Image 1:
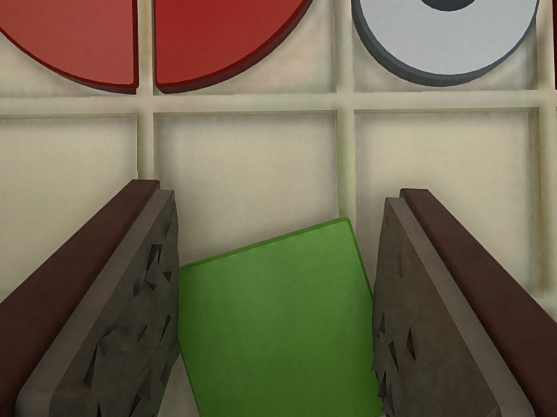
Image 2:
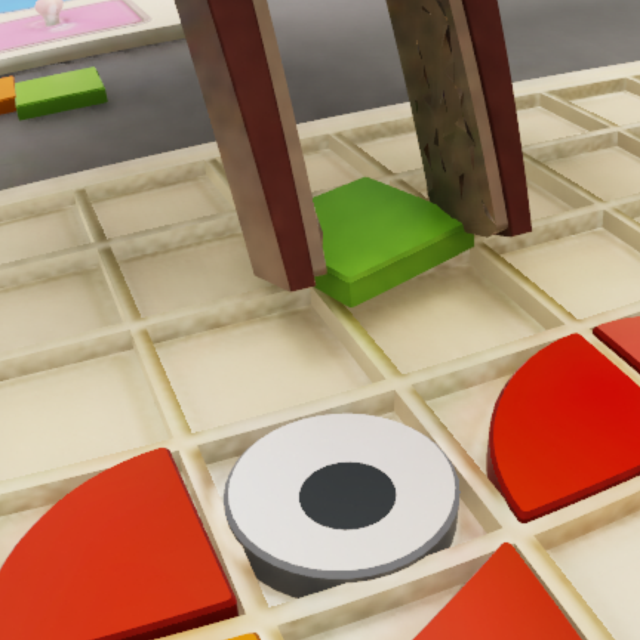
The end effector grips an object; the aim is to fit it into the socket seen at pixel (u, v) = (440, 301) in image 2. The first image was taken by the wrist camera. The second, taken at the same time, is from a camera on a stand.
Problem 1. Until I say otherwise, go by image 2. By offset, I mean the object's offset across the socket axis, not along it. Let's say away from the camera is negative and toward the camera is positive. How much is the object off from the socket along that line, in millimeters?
-13.8 mm

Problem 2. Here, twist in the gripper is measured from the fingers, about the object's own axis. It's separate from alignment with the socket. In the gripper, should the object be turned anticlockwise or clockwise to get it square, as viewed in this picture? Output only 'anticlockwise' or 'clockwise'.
clockwise

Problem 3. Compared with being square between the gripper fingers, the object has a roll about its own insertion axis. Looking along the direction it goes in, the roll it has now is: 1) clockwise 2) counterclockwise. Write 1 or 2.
2

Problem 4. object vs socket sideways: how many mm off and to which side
12.2 mm, left

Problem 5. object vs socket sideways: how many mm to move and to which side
12.2 mm, right

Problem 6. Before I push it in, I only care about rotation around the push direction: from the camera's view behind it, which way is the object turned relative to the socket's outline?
Counterclockwise

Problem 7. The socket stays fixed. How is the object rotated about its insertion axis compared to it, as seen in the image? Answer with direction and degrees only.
counterclockwise 16 degrees

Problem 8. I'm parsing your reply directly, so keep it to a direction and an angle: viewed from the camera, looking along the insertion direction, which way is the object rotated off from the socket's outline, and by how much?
counterclockwise 16°
